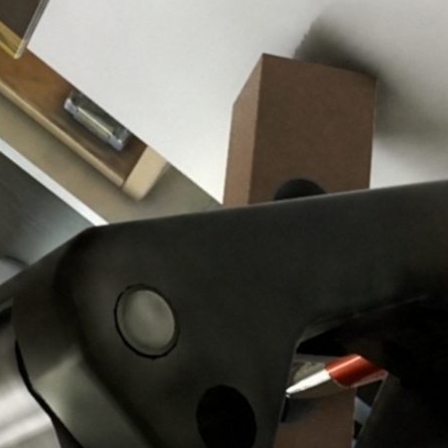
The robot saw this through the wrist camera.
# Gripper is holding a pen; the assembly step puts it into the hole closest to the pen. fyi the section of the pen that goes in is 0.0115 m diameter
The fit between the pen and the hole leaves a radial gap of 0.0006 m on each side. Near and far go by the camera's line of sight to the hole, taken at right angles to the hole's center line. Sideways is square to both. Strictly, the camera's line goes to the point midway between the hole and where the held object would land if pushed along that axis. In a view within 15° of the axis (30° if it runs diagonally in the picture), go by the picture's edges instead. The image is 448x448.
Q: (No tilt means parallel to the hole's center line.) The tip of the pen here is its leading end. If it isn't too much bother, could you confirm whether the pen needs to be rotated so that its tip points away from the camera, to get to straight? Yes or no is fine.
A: Yes
